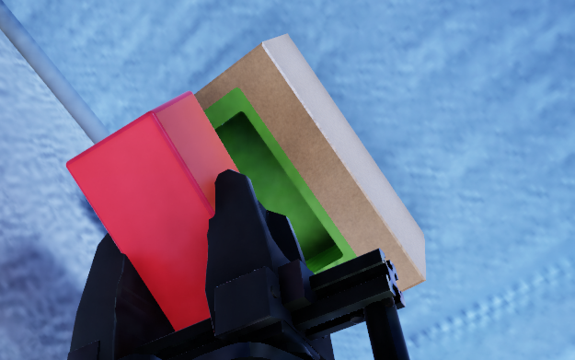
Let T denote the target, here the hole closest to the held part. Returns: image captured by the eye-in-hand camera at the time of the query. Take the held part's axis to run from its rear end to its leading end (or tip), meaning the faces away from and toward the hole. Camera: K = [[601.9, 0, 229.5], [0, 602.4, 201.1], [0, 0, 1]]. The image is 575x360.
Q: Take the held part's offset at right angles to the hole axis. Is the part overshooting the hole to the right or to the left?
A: left
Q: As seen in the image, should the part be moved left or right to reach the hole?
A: Right
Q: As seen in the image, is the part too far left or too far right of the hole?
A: Too far left
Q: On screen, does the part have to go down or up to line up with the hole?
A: Down
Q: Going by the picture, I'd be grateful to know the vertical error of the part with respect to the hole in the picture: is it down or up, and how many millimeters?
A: Up, 11 mm
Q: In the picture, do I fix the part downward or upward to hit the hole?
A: Fix it downward in the picture.
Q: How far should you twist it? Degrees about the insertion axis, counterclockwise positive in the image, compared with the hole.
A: +6
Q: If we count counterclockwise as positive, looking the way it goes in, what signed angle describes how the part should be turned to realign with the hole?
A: 6°
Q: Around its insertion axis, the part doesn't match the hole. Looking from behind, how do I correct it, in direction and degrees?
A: Counter-clockwise by 6°
